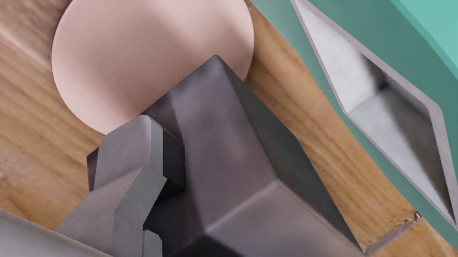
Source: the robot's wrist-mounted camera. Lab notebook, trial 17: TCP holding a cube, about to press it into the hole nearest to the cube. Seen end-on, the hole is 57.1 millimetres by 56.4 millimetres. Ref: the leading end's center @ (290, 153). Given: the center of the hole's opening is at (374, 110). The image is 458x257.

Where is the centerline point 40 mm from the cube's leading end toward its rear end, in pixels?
(187, 225)
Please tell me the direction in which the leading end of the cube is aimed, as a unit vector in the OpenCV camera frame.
[0.78, -0.58, -0.22]
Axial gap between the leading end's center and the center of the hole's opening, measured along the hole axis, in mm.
26.2 mm
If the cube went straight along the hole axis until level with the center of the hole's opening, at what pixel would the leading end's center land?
(364, 101)
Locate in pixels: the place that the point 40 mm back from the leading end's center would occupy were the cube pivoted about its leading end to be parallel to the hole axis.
(180, 228)
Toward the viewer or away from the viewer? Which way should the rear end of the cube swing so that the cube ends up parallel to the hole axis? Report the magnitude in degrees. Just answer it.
Toward, 9°
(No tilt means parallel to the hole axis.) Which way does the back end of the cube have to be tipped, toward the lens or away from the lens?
Toward the lens
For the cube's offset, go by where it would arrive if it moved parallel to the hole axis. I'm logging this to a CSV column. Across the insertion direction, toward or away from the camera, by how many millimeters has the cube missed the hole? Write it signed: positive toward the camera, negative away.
-3.0
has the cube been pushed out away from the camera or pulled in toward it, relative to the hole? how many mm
pushed out away from the camera, 3.0 mm
